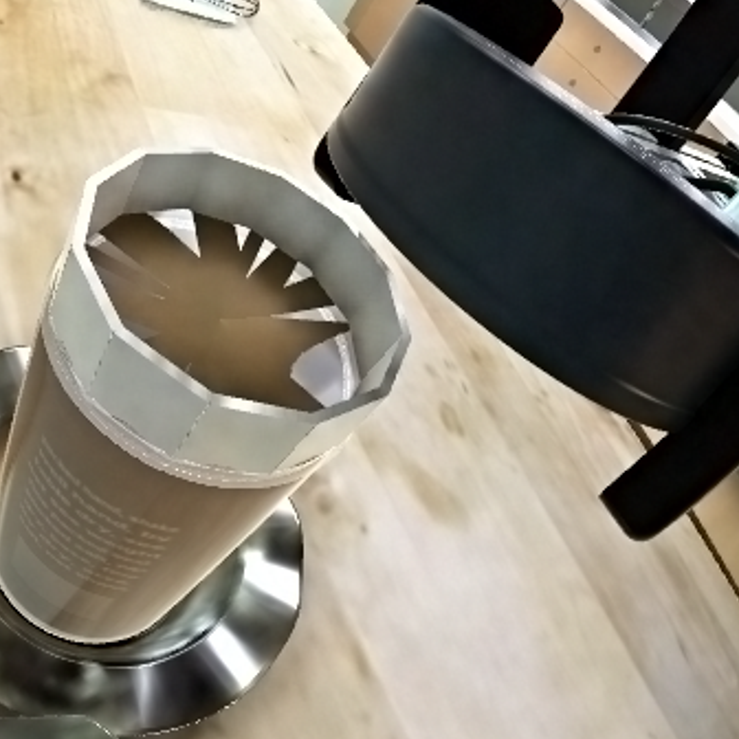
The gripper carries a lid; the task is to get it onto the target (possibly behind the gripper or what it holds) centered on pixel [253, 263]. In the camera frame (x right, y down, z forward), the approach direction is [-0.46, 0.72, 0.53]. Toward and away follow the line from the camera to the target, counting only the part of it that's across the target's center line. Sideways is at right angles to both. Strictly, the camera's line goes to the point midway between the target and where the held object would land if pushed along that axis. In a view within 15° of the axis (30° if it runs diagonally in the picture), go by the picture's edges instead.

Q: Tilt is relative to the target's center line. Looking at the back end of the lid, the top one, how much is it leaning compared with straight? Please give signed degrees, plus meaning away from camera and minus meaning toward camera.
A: +10°
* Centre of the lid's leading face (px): (533, 258)
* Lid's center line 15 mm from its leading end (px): (615, 144)
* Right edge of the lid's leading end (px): (705, 385)
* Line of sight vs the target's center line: 51 degrees
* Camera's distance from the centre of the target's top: 8.3 cm
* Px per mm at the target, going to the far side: 5.2
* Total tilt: 11 degrees
